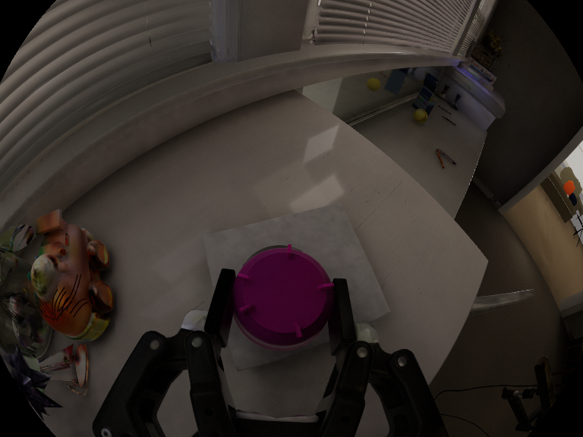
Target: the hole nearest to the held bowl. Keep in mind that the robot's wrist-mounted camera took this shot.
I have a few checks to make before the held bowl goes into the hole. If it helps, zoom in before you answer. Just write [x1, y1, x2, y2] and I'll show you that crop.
[190, 190, 420, 420]
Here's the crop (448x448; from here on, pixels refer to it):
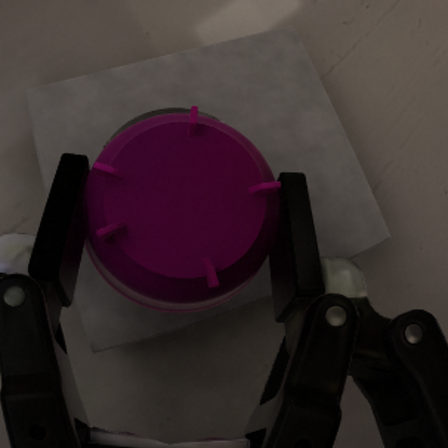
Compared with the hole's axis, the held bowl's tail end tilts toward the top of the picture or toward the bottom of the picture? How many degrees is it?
1° up
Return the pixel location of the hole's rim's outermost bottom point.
(177, 272)
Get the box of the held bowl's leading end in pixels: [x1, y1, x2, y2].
[81, 128, 272, 312]
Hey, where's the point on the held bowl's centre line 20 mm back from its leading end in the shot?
(182, 205)
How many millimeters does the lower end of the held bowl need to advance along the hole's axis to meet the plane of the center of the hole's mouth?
Hard to tell when looking along the axis: probably 18 to 35 mm. A look from the side would settle it.
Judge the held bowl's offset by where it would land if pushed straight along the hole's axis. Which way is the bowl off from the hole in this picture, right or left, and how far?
Left, 2 mm
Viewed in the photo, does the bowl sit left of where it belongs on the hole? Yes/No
Yes
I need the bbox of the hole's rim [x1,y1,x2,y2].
[92, 107, 262, 272]
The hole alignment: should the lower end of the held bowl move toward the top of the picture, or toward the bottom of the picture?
up
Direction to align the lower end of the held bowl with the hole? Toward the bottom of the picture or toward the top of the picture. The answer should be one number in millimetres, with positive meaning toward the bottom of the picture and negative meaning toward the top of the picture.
-15
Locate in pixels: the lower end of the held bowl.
(178, 217)
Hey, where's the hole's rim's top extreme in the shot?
(179, 107)
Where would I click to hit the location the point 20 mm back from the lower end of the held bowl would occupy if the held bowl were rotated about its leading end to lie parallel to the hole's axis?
(183, 207)
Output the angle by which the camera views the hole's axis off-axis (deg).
13
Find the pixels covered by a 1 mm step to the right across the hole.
2.7
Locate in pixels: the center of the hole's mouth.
(178, 186)
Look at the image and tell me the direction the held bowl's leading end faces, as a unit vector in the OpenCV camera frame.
[-0.10, 0.51, 0.86]
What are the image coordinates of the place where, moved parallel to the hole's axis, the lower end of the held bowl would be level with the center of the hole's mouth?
(173, 226)
